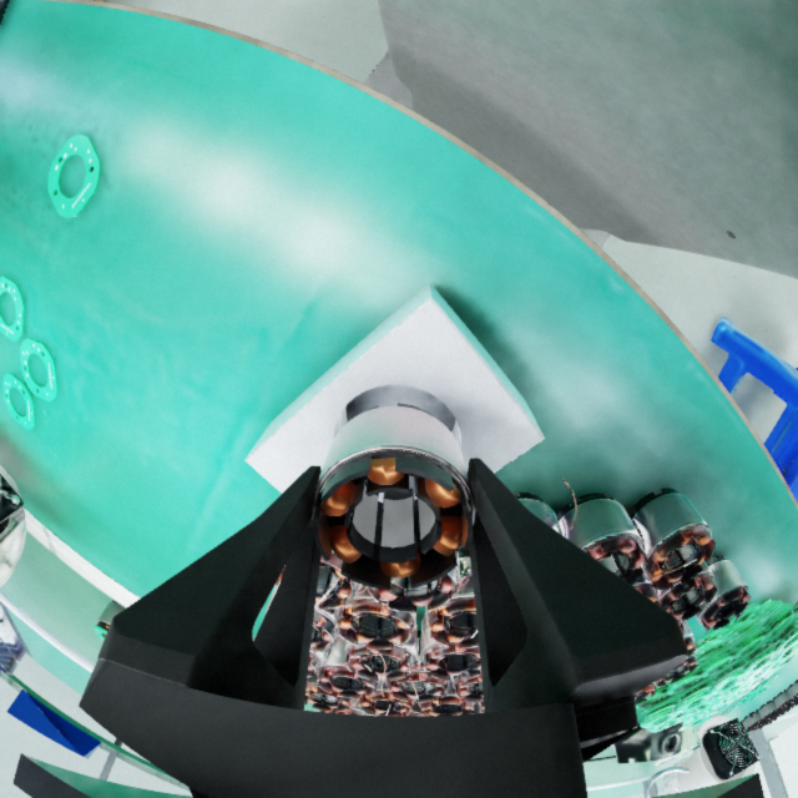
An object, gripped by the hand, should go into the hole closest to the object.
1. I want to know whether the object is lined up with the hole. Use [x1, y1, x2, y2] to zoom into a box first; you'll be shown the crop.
[270, 320, 590, 640]
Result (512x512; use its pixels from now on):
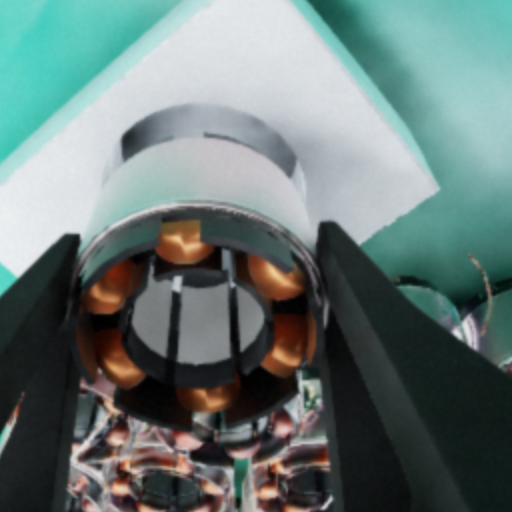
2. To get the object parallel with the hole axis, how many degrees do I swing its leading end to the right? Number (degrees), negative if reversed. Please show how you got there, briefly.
Leading end at (200, 222)
30 mm back along its center line: (197, 305)
If it were straight, that would be at (188, 315)
The difference has a component of 7.5 px to the right
At about 5.8 px/mm, that's 7.5 / 5.8 = 1.3 mm
Its rear end leans asin(1.3 / 30) = 2° that way, so its leading end points to the left
=> +2
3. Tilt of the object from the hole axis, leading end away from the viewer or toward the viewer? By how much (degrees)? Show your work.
Leading end at (200, 222)
30 mm back along its center line: (197, 305)
If it were straight, that would be at (188, 315)
The difference has a component of 11.2 px toward the viewer
At about 4.29 px/mm, that's 11.2 / 4.29 = 2.6 mm
Its rear end leans asin(2.6 / 30) = 5° that way, so its leading end points away from the viewer
=> 5° away
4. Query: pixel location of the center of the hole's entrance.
(202, 198)
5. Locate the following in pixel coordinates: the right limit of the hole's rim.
(304, 210)
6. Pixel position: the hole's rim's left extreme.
(101, 184)
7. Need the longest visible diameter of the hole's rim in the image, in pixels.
205
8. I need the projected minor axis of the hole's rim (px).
174
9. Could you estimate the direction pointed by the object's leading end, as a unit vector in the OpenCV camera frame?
[0.01, -0.34, 0.94]
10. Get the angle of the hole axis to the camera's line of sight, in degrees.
31
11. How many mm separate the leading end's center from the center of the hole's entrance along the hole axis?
9.5 mm
